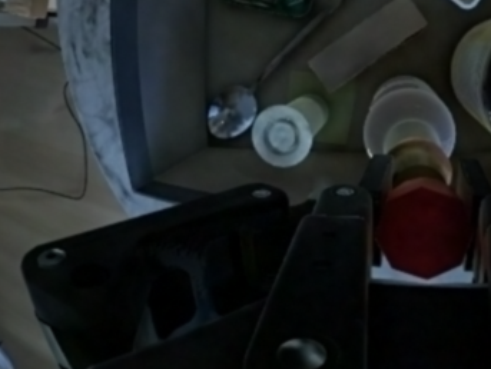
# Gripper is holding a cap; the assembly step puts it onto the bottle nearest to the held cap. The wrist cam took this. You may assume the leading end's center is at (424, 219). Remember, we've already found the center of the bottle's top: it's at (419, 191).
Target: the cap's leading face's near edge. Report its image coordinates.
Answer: (416, 177)

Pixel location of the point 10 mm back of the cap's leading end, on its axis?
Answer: (424, 229)

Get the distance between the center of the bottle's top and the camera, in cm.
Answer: 13.4 cm

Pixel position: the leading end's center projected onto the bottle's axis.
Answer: (424, 217)

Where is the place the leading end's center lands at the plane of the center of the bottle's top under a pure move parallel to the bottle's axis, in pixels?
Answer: (419, 193)

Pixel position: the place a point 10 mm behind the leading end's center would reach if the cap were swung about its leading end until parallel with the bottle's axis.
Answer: (426, 234)

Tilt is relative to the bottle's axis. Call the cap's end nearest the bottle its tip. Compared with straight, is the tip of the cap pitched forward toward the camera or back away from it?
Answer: The tip is pitched back away from the camera.

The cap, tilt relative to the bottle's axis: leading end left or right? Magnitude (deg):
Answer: 2° right

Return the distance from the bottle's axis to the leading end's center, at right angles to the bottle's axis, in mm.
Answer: 0.5
